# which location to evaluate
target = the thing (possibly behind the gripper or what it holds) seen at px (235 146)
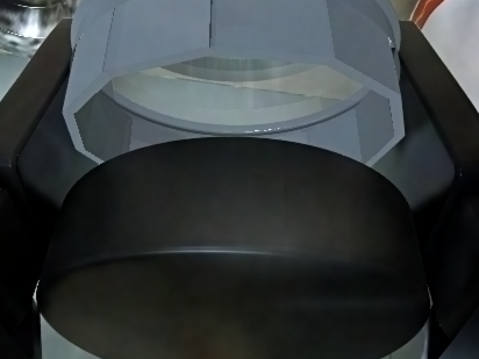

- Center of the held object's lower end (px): [236, 254]
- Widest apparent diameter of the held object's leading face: 353 px
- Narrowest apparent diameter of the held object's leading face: 182 px
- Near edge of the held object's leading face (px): [238, 133]
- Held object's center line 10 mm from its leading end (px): [234, 318]
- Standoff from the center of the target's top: 12 mm
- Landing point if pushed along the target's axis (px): [236, 175]
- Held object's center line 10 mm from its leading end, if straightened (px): [235, 323]
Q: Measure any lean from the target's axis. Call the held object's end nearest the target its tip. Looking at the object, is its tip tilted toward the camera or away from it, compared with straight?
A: away
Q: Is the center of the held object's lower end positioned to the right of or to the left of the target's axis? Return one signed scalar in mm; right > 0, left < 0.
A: 0
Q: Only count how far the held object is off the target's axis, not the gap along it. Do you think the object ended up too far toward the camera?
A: No
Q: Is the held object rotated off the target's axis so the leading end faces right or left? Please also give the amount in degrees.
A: 1 degree right
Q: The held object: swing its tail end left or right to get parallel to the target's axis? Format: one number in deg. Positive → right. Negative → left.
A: 1
